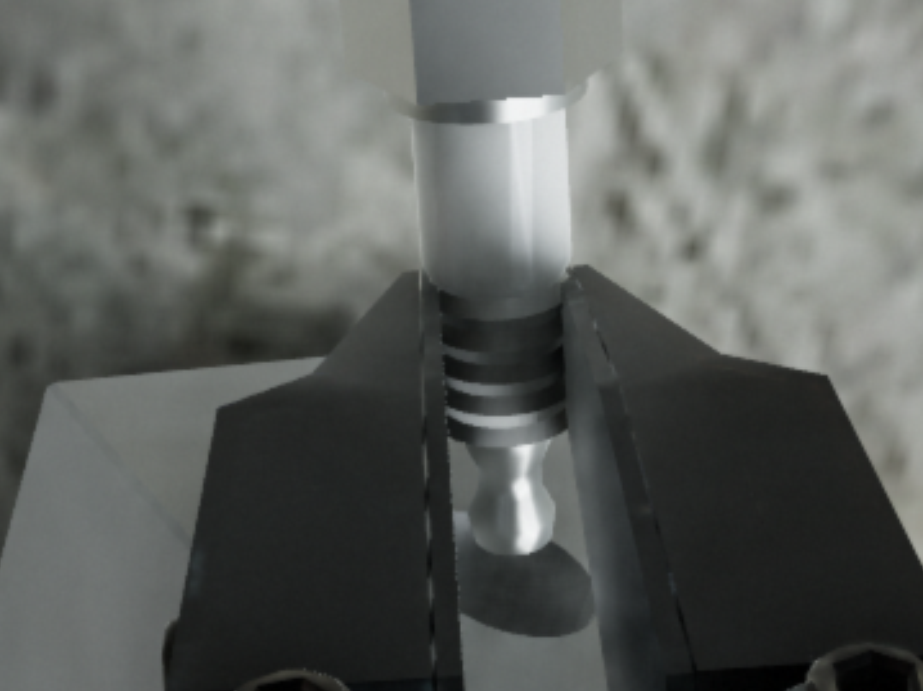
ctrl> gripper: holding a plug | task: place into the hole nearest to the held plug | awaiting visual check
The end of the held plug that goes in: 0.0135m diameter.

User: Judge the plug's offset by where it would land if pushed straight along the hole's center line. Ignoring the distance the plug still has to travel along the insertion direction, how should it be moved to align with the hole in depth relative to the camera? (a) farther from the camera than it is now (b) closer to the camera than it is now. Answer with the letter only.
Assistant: a
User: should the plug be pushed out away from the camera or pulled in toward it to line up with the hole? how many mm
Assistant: pushed out away from the camera, 1 mm
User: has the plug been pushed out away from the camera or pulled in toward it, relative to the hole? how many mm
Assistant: pulled in toward the camera, 1 mm
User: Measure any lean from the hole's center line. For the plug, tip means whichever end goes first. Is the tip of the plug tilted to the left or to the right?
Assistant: The tip is tilted to the right.
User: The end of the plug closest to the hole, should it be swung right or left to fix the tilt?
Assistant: It should be swung left.
